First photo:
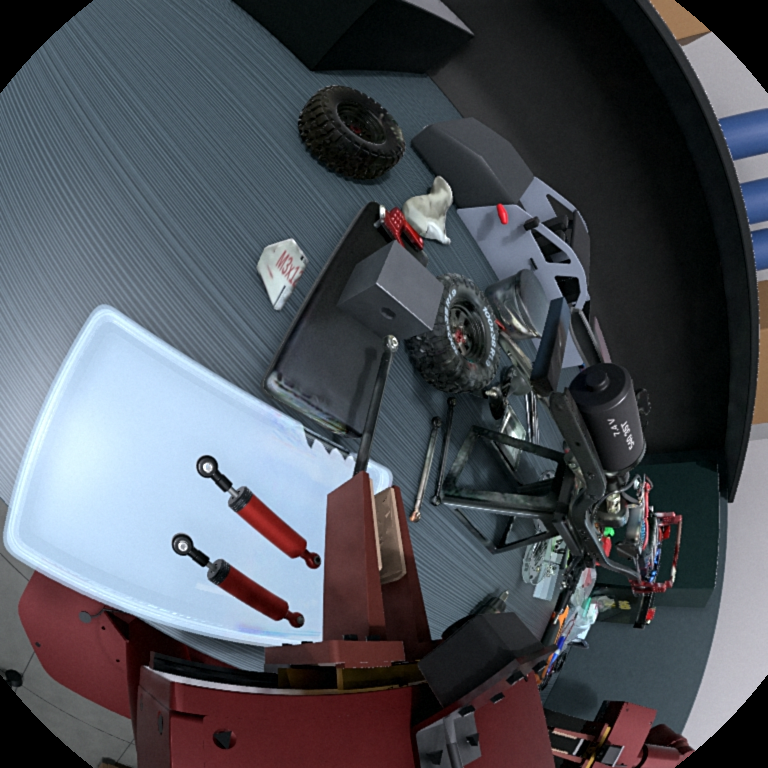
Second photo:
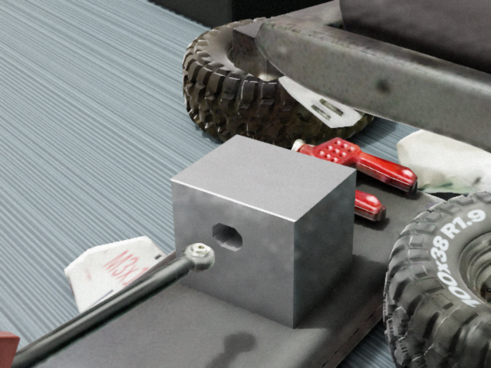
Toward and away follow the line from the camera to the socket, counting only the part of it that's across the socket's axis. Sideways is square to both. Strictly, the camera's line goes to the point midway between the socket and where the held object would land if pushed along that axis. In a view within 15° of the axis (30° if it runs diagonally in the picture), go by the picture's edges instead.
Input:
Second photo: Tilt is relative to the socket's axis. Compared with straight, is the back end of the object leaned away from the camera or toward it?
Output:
Toward the camera

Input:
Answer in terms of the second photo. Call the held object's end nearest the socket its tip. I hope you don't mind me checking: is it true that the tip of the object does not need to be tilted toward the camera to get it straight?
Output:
No

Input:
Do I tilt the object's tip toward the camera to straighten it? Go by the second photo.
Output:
Yes.

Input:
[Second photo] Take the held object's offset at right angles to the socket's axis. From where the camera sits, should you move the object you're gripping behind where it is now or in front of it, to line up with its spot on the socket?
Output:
Behind

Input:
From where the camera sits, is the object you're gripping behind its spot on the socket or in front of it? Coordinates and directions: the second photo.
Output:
In front

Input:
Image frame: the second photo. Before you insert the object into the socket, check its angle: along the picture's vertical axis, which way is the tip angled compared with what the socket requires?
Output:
Down

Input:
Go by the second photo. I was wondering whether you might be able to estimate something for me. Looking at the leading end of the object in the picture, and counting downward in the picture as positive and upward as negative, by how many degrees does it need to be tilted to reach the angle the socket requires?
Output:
-5°
